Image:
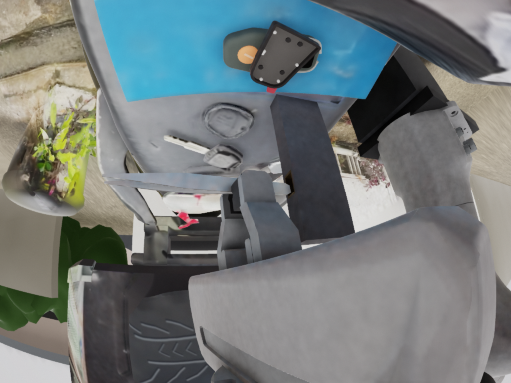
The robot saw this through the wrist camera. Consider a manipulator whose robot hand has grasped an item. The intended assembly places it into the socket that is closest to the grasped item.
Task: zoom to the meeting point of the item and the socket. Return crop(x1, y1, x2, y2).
crop(240, 130, 340, 230)
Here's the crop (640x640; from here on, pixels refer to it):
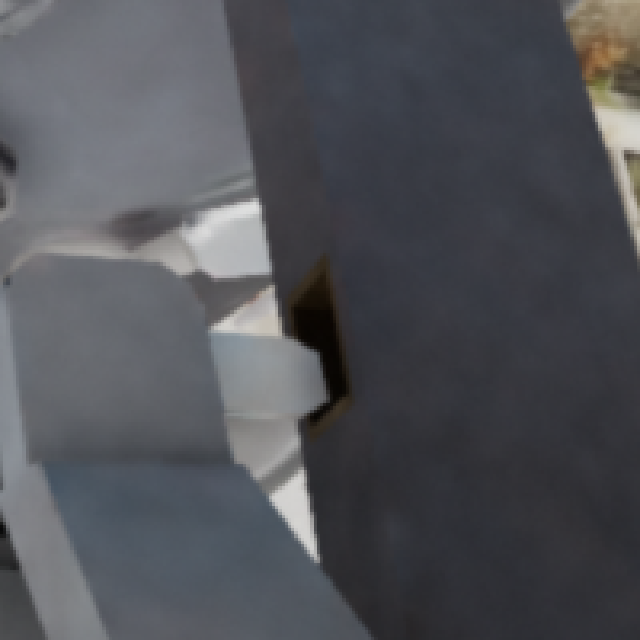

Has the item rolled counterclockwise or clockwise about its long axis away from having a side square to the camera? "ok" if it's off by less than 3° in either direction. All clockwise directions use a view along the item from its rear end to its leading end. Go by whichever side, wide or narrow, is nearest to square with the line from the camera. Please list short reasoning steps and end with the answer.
Across its leading end, its midline runs from (312,350) to (325,410)
Square to the camera, that would run from (320,347) to (316,413)
So it's rolled about 25° counterclockwise
Answer: Counterclockwise

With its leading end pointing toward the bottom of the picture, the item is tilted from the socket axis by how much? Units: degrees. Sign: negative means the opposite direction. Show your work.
Leading end at (318,380)
10 mm back along its center line: (235,375)
If it were straight, that would be at (226,376)
The difference has a component of 1.8 px toward the top of the picture
At about 10.41 px/mm, that's 1.8 / 10.41 = 0.2 mm
Its rear end leans asin(0.2 / 10) = 1° that way, so its leading end points toward the bottom of the picture
Answer: 1

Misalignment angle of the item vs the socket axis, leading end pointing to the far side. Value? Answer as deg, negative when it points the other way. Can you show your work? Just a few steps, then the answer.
If it were straight, the item would be seen about 63° from end-on
It's seen about 53° from end-on
Its rear end leans 63 - 53 = 10° to the near side, so its leading end points to the far side
Answer: 10

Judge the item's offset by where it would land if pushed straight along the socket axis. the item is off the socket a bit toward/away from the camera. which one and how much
toward, 5.0 mm

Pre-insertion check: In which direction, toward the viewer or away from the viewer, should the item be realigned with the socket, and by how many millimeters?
Away from the viewer, 5.0 mm
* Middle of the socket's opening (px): (318,348)
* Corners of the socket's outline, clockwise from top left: (325,268), (348,392), (312,427), (291,307)
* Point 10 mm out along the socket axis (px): (229,343)
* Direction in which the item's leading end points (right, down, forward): [0.88, 0.05, 0.47]
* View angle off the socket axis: 64°
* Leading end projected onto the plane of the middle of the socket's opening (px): (339,381)
